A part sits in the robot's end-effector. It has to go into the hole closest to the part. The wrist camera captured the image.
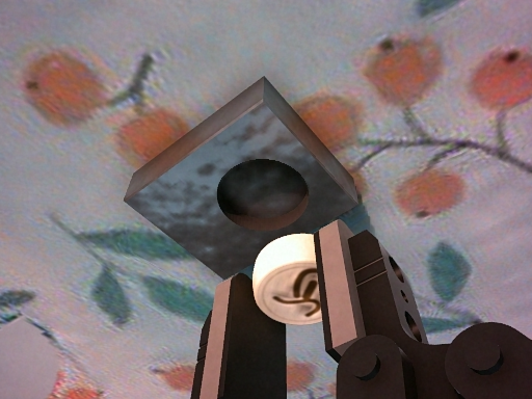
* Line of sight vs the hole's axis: 39°
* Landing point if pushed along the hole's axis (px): (297, 206)
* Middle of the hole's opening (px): (262, 197)
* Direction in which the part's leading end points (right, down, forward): [0.00, -0.60, 0.80]
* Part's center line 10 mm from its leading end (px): (302, 295)
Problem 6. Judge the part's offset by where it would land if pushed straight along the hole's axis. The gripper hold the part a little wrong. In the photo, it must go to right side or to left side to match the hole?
Left side
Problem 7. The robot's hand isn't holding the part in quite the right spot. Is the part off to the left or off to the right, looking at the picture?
It's off to the right.
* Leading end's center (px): (300, 266)
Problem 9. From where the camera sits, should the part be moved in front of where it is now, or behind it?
in front
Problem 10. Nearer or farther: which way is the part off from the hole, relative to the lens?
Farther
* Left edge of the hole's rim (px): (216, 197)
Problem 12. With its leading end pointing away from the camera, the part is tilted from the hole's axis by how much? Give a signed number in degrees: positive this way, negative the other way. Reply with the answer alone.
2
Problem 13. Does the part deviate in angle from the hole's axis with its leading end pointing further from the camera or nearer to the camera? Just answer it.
Further
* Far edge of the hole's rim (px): (264, 230)
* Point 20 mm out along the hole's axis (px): (261, 243)
